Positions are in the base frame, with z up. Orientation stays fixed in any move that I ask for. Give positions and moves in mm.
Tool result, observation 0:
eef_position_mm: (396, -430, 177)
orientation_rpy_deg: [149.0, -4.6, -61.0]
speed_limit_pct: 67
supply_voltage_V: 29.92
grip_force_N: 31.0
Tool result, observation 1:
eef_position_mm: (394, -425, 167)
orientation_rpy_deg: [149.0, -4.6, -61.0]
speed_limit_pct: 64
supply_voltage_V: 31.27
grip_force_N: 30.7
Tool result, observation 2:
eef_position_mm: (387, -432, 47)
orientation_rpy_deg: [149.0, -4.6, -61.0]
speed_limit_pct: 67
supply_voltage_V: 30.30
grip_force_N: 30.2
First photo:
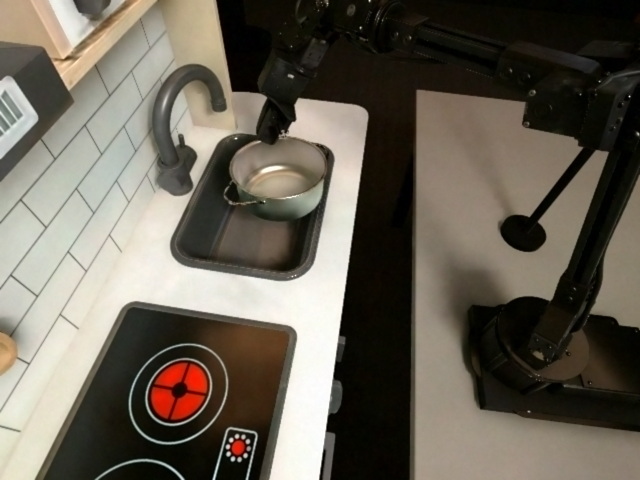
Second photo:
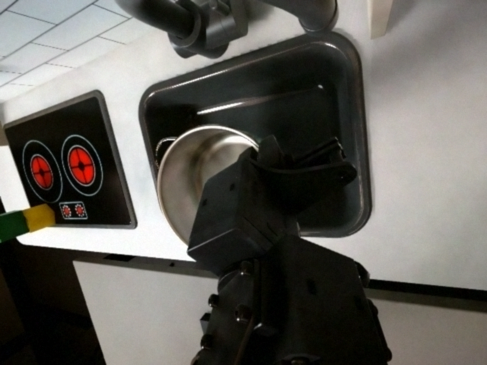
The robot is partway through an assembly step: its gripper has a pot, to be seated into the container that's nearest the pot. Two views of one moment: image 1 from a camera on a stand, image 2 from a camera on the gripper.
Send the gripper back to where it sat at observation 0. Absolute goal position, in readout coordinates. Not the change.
(396, -430, 177)
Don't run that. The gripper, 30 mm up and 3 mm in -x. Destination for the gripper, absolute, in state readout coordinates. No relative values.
(384, -432, 77)
